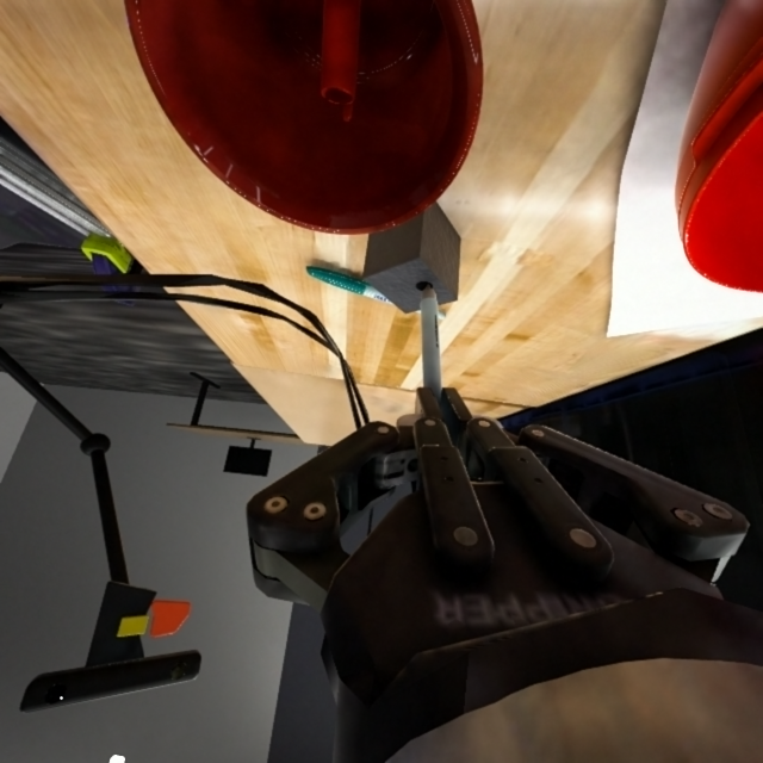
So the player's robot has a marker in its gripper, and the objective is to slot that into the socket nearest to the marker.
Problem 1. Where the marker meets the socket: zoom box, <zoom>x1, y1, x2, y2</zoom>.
<zoom>370, 250, 490, 370</zoom>
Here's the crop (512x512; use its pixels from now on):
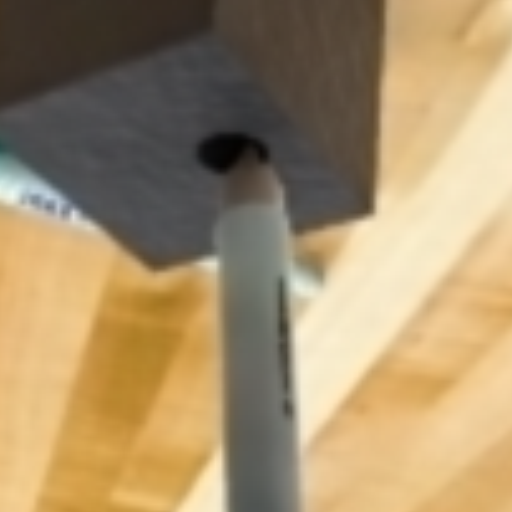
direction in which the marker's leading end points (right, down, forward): [0.03, -0.91, 0.42]
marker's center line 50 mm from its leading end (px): (261, 441)
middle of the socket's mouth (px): (231, 154)
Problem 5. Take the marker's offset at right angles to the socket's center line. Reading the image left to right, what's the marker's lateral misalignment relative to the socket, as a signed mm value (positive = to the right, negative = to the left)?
+2.4 mm
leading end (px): (248, 145)
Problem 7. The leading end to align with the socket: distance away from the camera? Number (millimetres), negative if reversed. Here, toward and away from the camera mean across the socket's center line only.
+4.5
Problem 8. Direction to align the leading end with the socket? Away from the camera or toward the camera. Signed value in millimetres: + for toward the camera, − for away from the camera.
-4.5
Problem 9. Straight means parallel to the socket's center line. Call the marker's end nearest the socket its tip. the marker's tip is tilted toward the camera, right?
no
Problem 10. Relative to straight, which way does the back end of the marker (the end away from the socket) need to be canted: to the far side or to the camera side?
Far side
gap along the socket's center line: 1.4 mm
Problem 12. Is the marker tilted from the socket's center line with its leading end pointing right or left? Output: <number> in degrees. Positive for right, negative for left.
-5
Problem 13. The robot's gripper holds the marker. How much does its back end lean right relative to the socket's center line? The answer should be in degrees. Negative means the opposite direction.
+5
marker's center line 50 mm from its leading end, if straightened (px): (223, 462)
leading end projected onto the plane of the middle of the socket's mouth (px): (249, 137)
